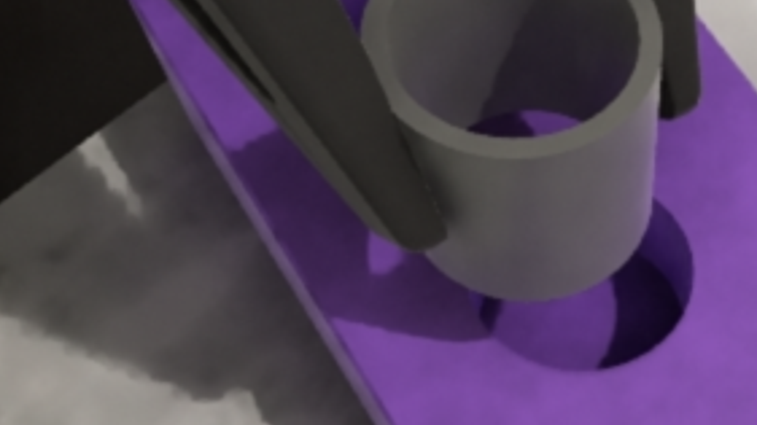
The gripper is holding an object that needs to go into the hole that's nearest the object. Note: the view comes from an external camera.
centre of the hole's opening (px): [582, 268]
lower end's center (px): [531, 194]
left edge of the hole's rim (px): [466, 272]
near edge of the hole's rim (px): [587, 371]
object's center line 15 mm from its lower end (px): [521, 102]
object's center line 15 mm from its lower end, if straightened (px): [523, 102]
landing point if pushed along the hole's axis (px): [536, 259]
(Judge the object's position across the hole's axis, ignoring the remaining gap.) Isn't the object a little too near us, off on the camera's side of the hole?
No
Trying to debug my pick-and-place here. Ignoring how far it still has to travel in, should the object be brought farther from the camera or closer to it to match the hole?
Closer
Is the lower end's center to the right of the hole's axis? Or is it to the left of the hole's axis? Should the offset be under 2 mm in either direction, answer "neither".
left
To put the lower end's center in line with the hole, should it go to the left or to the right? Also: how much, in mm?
right, 4.7 mm
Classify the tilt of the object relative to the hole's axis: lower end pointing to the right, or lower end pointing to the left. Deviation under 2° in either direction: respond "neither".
neither
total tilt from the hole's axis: 1°
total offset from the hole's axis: 4.9 mm
